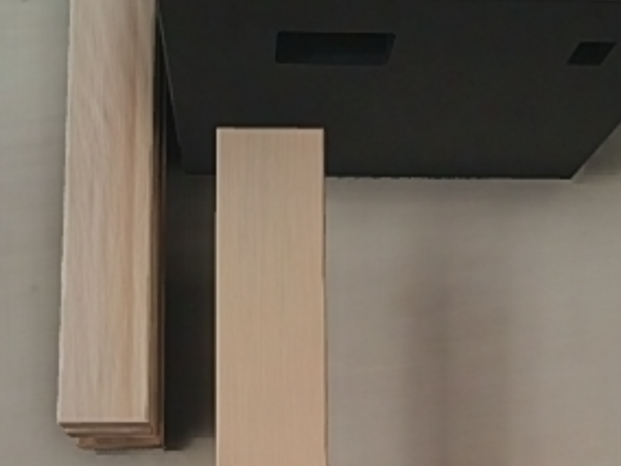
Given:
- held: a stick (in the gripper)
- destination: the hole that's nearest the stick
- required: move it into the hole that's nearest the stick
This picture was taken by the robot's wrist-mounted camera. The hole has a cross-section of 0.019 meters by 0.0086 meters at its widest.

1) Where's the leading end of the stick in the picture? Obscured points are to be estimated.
[269, 136]

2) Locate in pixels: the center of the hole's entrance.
[333, 49]

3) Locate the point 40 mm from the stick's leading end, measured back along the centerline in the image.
[271, 380]

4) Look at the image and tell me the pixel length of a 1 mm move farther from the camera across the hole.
3.8

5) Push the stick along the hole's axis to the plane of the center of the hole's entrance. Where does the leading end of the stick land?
[269, 49]

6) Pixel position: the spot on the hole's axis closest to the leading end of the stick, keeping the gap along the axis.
[335, 136]

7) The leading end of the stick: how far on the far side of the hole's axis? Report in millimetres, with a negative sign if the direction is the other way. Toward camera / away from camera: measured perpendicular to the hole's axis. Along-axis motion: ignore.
-1

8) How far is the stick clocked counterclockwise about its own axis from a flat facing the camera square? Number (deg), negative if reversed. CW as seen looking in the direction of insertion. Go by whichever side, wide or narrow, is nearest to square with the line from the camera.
-1

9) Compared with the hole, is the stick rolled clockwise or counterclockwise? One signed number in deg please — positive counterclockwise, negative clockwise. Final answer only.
1

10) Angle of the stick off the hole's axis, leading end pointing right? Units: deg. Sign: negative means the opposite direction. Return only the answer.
0
